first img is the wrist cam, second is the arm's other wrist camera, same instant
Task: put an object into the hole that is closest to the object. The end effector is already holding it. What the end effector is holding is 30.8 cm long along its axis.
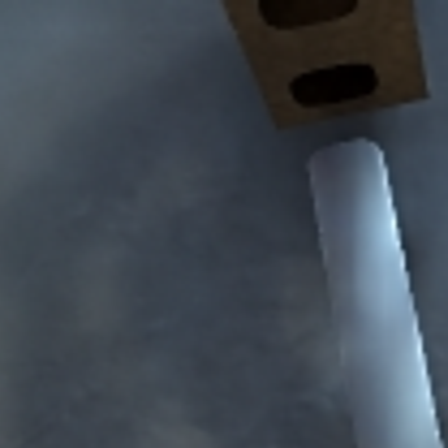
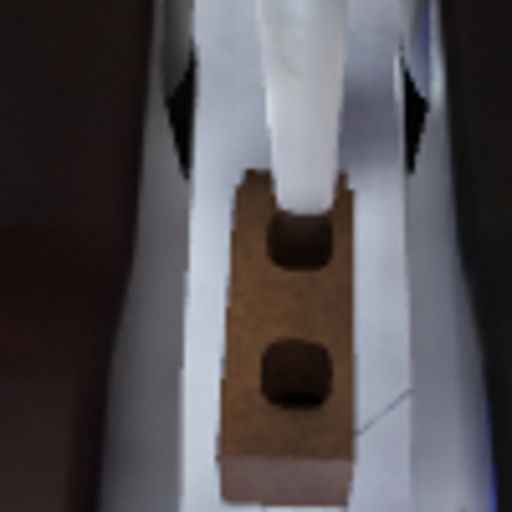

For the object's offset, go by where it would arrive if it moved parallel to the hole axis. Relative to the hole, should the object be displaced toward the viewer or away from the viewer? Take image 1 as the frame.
Toward the viewer
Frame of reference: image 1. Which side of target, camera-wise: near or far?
Far.
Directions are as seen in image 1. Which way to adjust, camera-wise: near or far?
Near.
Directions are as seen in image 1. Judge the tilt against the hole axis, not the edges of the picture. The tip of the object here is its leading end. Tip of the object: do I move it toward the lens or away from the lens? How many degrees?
Toward the lens, 9°
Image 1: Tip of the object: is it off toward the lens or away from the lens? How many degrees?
Away from the lens, 9°
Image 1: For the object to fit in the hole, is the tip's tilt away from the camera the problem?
Yes
